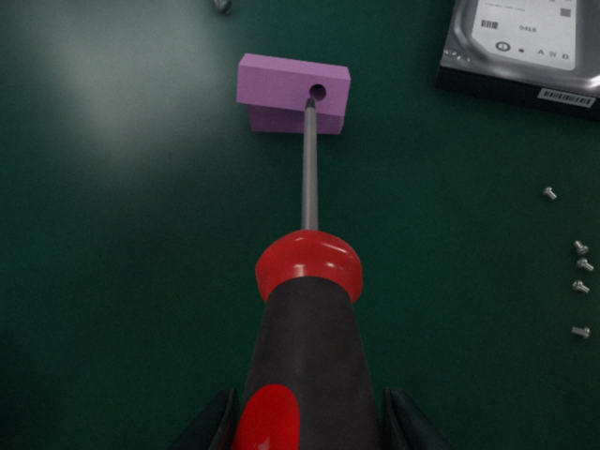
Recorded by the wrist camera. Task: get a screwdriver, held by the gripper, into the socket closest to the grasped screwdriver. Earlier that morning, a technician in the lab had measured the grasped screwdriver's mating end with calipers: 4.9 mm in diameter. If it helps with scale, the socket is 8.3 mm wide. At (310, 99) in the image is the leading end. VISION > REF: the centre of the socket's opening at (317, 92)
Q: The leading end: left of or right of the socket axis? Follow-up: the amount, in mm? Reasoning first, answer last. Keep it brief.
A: Leading end at (310, 99), socket at (317, 92)
Gap along the axis ≈ 20.7 mm
Pushed straight in, it lands at (310, 87)
Its miss has a component of 7.2 px left
Scale that way ≈ 2.08 px/mm
Offset = 7.2 / 2.08 = 3.5 mm
Final answer: left, 3.5 mm

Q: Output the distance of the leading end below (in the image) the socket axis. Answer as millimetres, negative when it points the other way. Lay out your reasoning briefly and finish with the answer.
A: Leading end at (310, 99), socket at (317, 92)
Gap along the axis ≈ 20.7 mm
Pushed straight in, it lands at (310, 87)
Its miss has a component of 5.6 px up in the image
Scale that way ≈ 2.1 px/mm
Offset = 5.6 / 2.1 = 2.7 mm
Final answer: -2.7

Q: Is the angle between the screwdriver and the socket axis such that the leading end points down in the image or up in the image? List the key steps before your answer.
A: Leading end at (310, 99)
50 mm back along its center line: (308, 155)
If it were straight, that would be at (309, 138)
The difference has a component of 17.3 px down in the image
At about 2.69 px/mm, that's 17.3 / 2.69 = 6.4 mm
Its tail end leans asin(6.4 / 50) = 7° that way, so its leading end points up in the image
Final answer: up

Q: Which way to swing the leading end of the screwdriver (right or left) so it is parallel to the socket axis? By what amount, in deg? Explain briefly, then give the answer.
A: Leading end at (310, 99)
50 mm back along its center line: (308, 155)
If it were straight, that would be at (309, 138)
The difference has a component of 0.6 px left
At about 2.85 px/mm, that's 0.6 / 2.85 = 0.2 mm
Its tail end leans asin(0.2 / 50) = 0° that way
Final answer: 0°

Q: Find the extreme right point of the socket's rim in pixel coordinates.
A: (326, 92)

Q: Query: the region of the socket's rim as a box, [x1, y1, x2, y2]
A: [309, 84, 326, 101]

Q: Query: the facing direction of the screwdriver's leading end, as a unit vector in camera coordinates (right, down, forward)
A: [0.03, -0.62, 0.79]

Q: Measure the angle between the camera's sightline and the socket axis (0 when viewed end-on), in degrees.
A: 15°
